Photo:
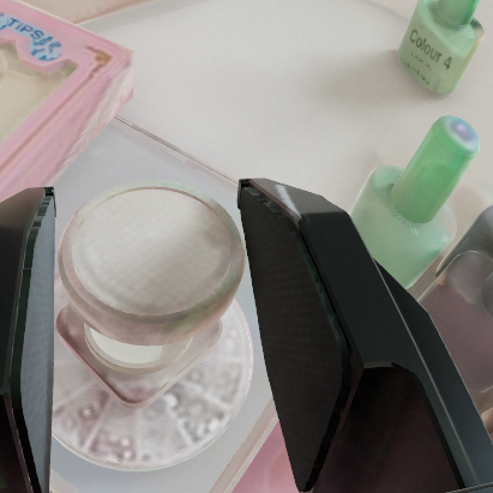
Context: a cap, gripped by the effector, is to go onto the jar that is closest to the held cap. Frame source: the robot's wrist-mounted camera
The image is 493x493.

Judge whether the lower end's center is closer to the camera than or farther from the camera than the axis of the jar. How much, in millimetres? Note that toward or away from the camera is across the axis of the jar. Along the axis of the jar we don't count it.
6 mm closer
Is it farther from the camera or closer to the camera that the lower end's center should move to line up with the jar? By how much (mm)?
6 mm farther
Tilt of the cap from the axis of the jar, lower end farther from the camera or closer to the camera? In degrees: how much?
5° closer
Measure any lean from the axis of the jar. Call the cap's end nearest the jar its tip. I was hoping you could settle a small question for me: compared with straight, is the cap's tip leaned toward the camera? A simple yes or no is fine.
Yes
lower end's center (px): [151, 268]
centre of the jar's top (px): [139, 316]
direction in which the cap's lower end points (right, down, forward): [-0.01, 0.63, 0.77]
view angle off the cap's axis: 32°
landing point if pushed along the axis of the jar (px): [144, 341]
